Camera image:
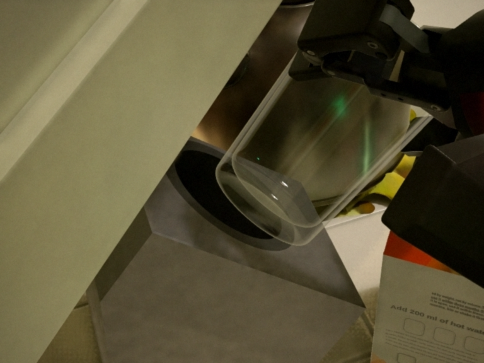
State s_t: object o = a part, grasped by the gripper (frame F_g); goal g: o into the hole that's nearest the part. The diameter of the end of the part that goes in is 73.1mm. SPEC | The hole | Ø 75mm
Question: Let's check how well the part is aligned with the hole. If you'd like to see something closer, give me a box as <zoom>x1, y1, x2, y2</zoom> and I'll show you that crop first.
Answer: <zoom>140, 70, 420, 350</zoom>
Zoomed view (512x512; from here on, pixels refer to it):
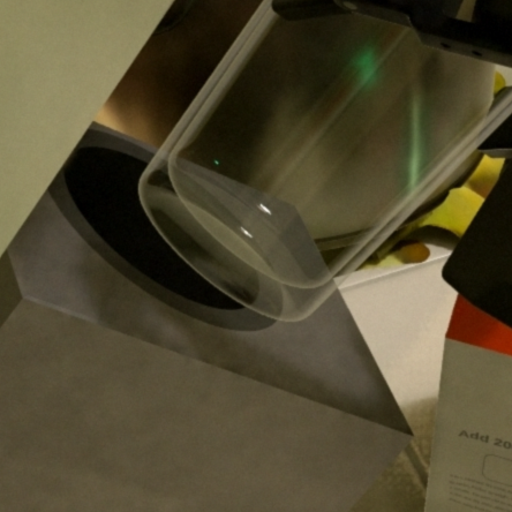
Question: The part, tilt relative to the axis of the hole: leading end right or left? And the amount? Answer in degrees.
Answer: 1° left
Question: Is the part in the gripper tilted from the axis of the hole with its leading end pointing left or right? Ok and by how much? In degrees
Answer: 1° left
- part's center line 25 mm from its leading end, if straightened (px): [265, 194]
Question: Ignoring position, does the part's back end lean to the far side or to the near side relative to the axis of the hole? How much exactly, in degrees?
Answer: 6° to the far side
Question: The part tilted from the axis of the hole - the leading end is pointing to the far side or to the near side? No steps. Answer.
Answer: near side
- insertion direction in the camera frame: [-0.57, 0.73, 0.39]
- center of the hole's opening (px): [163, 226]
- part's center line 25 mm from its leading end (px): [268, 193]
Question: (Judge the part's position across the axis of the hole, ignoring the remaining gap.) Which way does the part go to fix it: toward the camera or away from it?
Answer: Away from the camera, 4.2 mm.
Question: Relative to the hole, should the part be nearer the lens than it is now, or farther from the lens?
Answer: Farther
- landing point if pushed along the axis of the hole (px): [207, 267]
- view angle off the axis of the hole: 66°
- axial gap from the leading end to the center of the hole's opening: 6.6 mm
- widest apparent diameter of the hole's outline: 236 px
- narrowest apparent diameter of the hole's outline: 94 px
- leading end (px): [219, 252]
